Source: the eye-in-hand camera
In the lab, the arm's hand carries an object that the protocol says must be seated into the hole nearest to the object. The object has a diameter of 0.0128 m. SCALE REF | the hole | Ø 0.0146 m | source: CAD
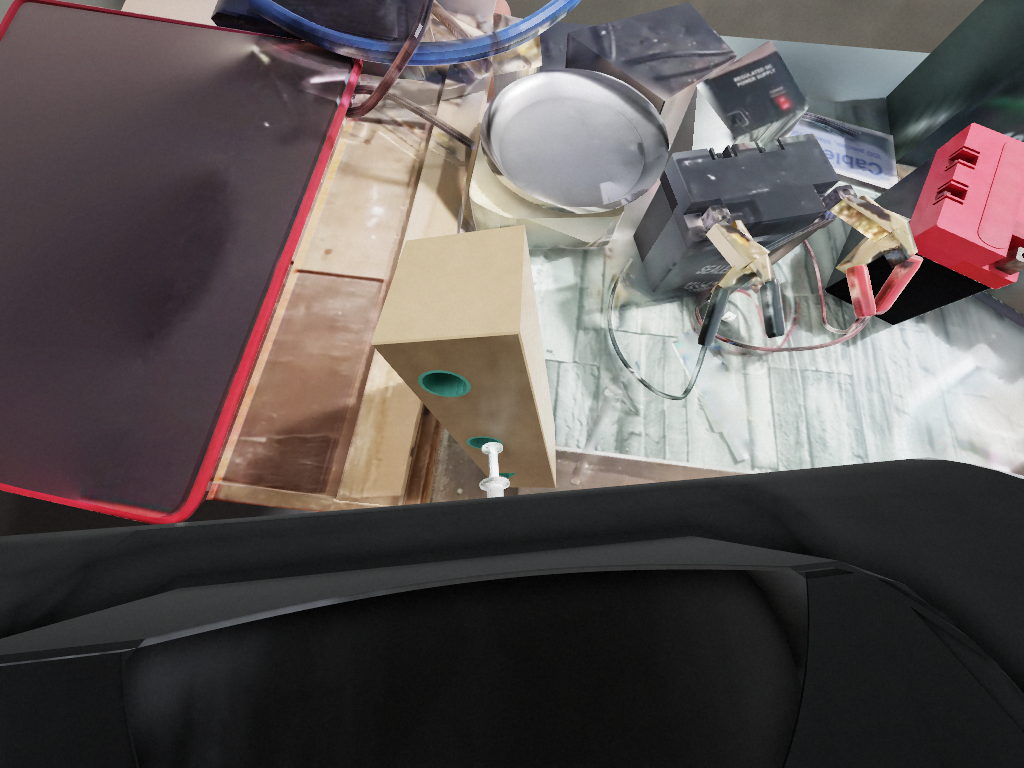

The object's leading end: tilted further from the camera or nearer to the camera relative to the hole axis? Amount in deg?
further, 7.9°

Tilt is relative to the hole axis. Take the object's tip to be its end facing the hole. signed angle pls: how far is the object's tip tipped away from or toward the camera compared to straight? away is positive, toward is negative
+7.9°

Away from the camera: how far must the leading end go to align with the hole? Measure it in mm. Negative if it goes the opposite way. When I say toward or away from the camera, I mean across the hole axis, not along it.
0.8

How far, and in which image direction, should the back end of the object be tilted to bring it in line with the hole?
7.4° to the left

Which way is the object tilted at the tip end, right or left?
Left

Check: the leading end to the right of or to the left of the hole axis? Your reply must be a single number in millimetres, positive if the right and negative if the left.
3.7

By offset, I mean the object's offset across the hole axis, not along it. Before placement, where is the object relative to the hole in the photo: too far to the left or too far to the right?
It's too far to the right.

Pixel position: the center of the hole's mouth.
(484, 443)

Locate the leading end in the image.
(492, 447)

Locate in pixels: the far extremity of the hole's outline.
(484, 448)

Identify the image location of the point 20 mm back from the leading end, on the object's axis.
(494, 488)

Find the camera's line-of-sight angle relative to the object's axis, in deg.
62.9°

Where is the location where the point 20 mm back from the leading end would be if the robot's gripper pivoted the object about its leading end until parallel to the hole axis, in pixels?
(488, 490)

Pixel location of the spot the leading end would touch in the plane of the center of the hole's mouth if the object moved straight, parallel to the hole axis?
(492, 443)
